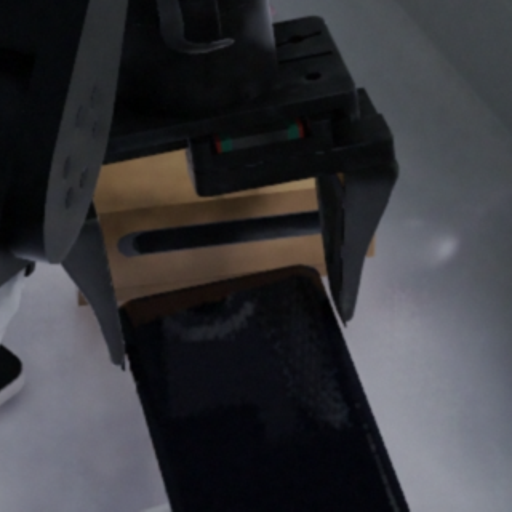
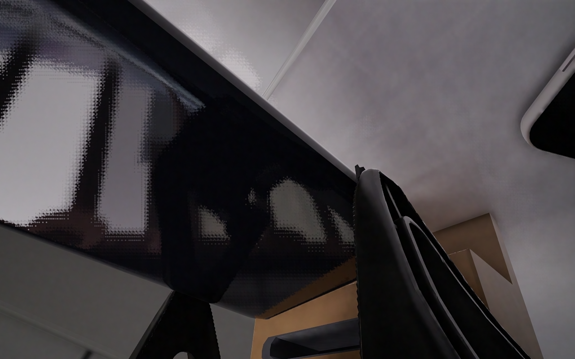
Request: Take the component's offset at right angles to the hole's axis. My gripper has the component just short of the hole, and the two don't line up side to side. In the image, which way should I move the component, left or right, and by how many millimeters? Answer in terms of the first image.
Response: Right, 14 mm
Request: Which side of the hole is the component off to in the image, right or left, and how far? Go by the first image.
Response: Left, 14 mm
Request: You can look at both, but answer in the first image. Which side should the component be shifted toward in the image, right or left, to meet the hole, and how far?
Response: Right, 14 mm
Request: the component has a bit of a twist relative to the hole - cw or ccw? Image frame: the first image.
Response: ccw
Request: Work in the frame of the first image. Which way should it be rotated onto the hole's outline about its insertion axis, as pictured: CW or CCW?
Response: CW
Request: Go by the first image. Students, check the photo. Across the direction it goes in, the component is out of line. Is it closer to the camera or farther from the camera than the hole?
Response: Farther
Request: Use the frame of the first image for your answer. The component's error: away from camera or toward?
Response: Away from the camera.
